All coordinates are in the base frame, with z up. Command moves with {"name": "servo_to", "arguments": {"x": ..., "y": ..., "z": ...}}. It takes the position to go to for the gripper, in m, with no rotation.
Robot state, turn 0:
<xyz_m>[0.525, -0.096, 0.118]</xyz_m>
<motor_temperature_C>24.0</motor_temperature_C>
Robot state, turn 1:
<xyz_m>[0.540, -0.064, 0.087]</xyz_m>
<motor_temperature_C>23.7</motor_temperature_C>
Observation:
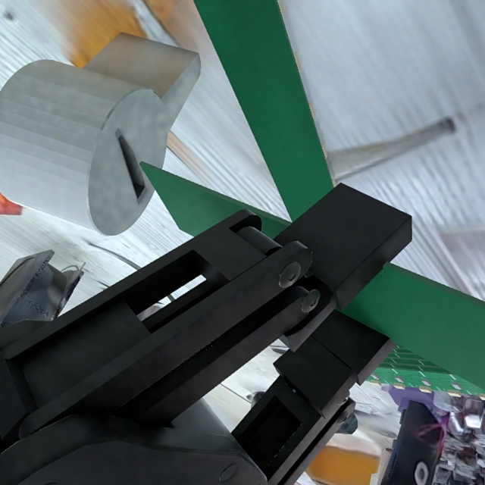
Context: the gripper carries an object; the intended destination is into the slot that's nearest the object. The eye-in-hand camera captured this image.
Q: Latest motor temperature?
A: 23.7 C
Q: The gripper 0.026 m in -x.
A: {"name": "servo_to", "arguments": {"x": 0.514, "y": -0.064, "z": 0.087}}
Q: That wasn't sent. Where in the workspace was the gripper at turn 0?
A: [0.525, -0.096, 0.118]
